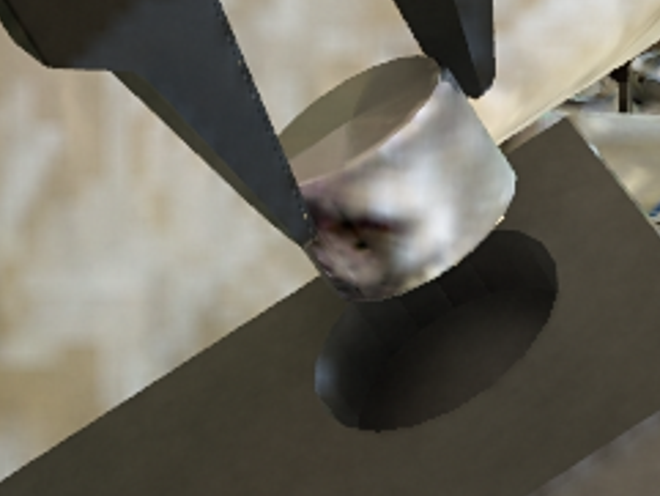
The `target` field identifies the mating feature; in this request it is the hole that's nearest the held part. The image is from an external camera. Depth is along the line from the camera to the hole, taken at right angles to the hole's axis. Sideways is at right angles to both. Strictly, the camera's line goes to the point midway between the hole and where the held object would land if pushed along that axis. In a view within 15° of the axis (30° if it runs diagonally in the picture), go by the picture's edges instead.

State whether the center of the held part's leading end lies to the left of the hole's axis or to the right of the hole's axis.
Right
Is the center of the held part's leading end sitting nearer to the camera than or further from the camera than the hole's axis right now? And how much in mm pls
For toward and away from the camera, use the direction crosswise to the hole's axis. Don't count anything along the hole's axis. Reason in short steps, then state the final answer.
Leading end at [424, 233], hole at [434, 326]
Gap along the axis ≈ 5.0 mm
Pushed straight in, it lands at [452, 275]
Its miss has a component of 32.3 px further from the camera
Scale that way ≈ 6.64 px/mm
Offset = 32.3 / 6.64 = 4.9 mm
=> Further, 4.9 mm
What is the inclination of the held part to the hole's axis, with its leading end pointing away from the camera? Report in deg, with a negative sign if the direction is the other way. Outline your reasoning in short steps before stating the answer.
Leading end at [424, 233]
10 mm back along its center line: [362, 140]
If it were straight, that would be at [366, 146]
The difference has a component of 8.2 px further from the camera
At about 6.06 px/mm, that's 8.2 / 6.06 = 1.4 mm
Its back end leans asin(1.4 / 10) = 8° that way, so its leading end points nearer to the camera
=> -8
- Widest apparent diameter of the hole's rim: 275 px
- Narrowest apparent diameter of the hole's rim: 155 px
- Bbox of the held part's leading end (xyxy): [332, 164, 518, 306]
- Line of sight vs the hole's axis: 56°
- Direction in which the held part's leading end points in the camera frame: [0.48, 0.74, 0.47]
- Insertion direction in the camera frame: [0.44, 0.68, 0.58]
